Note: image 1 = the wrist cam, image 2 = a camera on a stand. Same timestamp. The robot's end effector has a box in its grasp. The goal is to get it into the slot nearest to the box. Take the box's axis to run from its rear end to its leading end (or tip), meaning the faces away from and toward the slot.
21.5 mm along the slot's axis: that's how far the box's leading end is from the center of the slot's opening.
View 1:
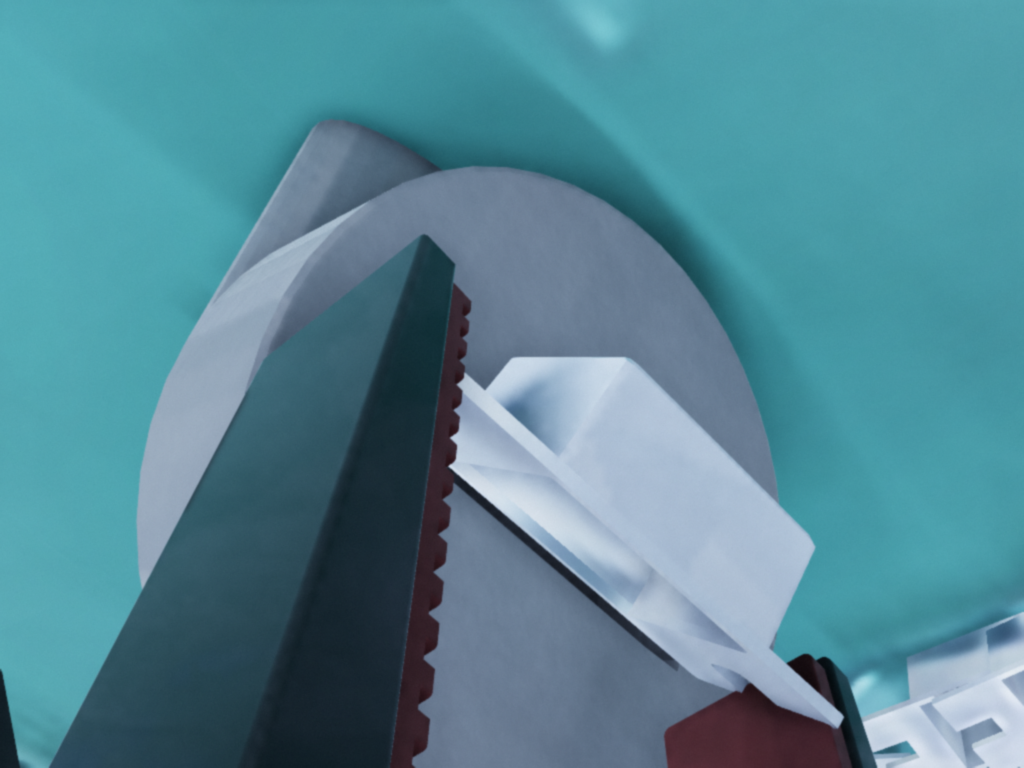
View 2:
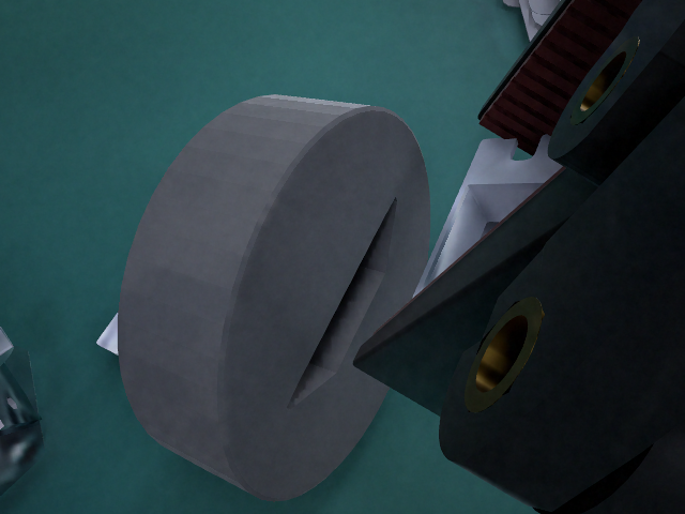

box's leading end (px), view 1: (563, 492)
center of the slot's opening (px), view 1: (560, 509)
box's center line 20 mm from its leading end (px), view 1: (673, 502)
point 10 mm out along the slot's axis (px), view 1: (610, 501)
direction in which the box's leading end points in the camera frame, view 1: [-0.53, 0.02, 0.85]
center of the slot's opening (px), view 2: (354, 307)
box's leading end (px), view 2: (448, 254)
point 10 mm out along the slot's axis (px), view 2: (388, 317)
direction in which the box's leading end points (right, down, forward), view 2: [-0.79, -0.09, 0.61]
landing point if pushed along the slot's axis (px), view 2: (368, 234)
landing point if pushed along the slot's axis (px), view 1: (453, 510)
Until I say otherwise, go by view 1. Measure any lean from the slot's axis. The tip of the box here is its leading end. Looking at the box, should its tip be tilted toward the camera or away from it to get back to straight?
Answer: toward
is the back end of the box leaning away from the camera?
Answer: no
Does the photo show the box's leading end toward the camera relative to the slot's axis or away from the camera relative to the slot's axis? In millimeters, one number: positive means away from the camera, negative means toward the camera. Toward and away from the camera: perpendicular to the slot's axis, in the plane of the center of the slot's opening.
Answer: -18.9
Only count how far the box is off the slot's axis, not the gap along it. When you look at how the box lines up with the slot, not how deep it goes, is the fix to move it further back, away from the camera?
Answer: Yes
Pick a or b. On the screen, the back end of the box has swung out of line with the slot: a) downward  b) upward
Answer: a
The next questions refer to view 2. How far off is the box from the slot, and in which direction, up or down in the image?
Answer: 18.7 mm up
